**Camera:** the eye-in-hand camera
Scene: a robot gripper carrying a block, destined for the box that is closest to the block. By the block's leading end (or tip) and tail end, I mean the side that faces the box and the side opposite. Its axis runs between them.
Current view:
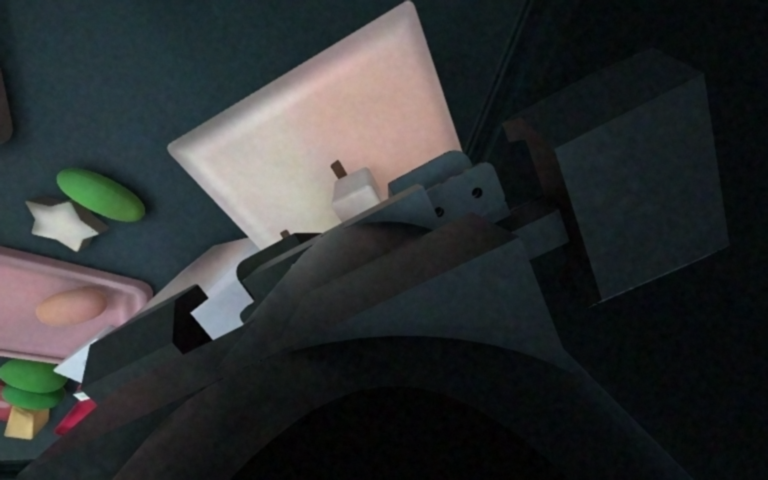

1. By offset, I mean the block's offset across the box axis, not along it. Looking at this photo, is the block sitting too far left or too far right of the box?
It's sitting too far right.

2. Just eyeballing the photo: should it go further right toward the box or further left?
It should go further left.

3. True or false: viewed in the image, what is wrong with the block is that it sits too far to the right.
True

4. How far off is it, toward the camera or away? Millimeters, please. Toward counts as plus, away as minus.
-14.4 mm

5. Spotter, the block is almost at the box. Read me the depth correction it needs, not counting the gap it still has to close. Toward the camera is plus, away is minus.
+14.4 mm
